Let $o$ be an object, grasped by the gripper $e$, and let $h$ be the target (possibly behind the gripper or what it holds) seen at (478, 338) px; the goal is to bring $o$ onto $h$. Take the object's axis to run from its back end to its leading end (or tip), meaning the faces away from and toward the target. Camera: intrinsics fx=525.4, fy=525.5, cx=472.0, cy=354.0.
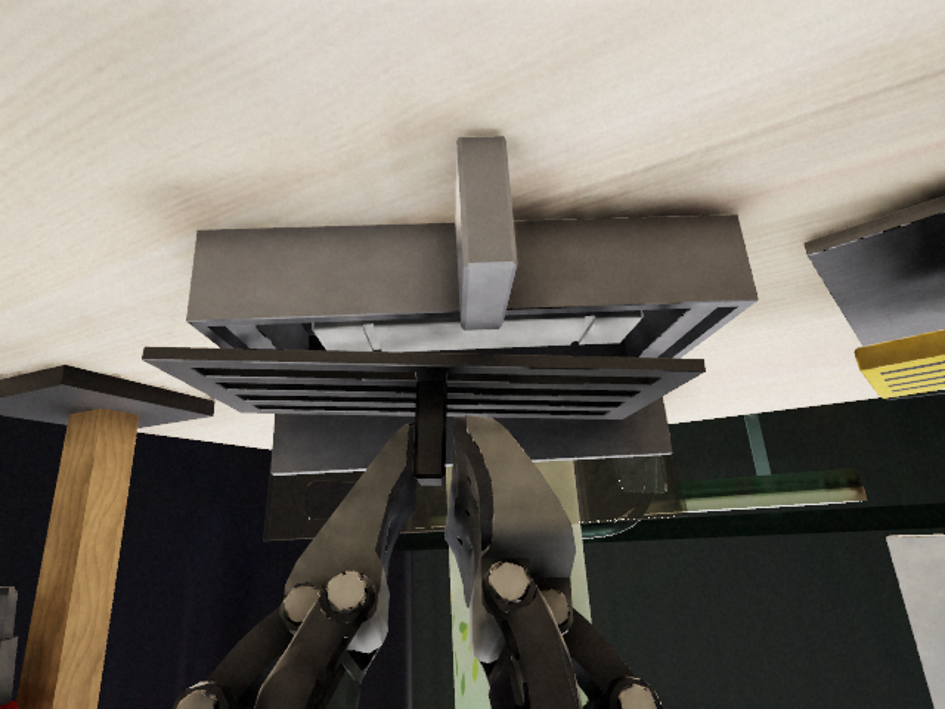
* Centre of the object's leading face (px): (433, 384)
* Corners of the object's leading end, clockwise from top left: (143, 345), (704, 358), (622, 410), (242, 403)
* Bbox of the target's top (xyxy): [372, 320, 587, 353]
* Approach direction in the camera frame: [-0.06, -0.95, 0.31]
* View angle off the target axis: 70°
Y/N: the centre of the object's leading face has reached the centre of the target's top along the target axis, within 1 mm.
No
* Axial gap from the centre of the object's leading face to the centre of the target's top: 0.015 m
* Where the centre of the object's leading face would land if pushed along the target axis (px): (432, 336)
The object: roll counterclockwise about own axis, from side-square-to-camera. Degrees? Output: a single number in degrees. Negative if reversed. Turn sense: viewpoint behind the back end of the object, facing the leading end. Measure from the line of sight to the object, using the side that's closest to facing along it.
2
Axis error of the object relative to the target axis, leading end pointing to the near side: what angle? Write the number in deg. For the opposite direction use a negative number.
1
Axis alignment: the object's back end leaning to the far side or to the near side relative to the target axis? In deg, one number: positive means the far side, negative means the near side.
1
